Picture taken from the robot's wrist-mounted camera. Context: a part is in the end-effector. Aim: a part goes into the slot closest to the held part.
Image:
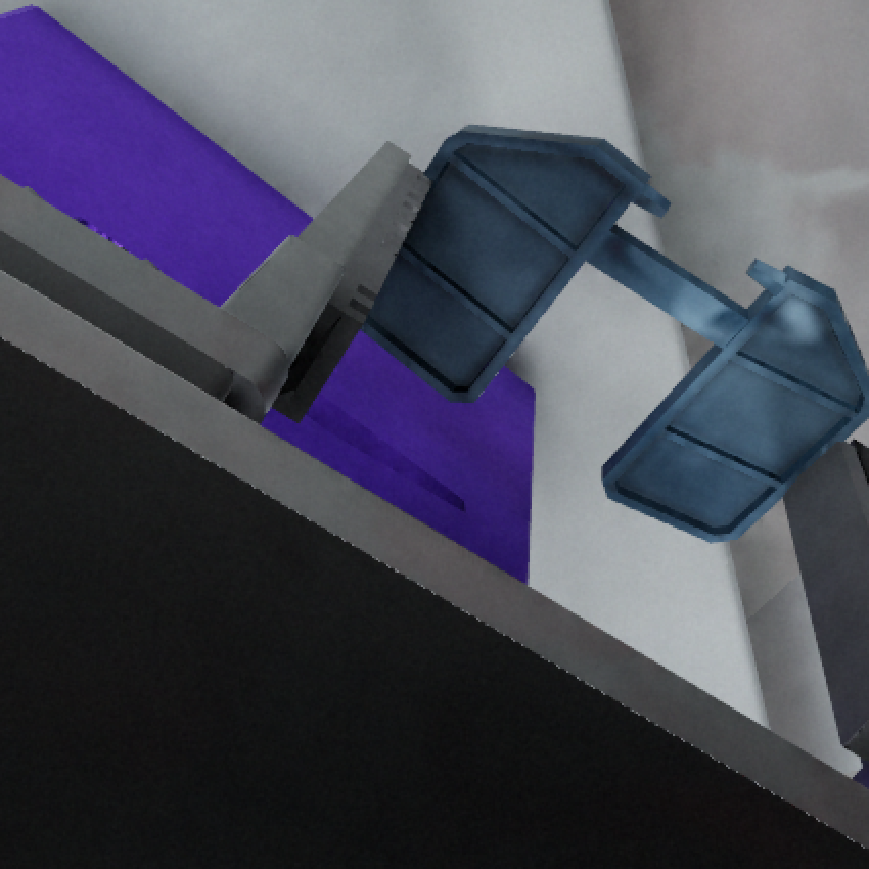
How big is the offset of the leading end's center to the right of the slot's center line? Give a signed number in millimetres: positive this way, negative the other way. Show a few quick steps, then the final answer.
Leading end at (534, 437), slot at (273, 374)
Gap along the axis ≈ 13.8 mm
Pushed straight in, it lands at (472, 505)
Its miss has a component of 236.6 px to the right
Scale that way ≈ 7.28 px/mm
Offset = 236.6 / 7.28 = 32.5 mm
=> 32.5
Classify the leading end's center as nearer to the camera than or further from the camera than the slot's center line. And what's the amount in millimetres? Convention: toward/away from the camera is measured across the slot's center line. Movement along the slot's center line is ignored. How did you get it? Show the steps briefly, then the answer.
Leading end at (534, 437), slot at (273, 374)
Gap along the axis ≈ 13.8 mm
Pushed straight in, it lands at (472, 505)
Its miss has a component of 28.7 px further from the camera
Scale that way ≈ 2.86 px/mm
Offset = 28.7 / 2.86 = 10.0 mm
=> 10.0 mm further
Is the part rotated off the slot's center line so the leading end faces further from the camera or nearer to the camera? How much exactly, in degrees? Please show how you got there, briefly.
If it were straight, the part would be seen about 71° from end-on
It's seen about 52° from end-on
Its rear end leans 71 - 52 = 19° nearer to the camera, so its leading end points further from the camera
=> 19° further
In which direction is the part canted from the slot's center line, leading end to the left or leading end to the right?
right
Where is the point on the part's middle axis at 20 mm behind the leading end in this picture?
(613, 344)
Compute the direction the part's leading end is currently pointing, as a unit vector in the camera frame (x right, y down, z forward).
[-0.48, 0.62, 0.62]
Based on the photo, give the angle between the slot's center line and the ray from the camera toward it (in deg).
66
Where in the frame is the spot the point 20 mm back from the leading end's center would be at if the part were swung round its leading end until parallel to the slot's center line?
(629, 331)
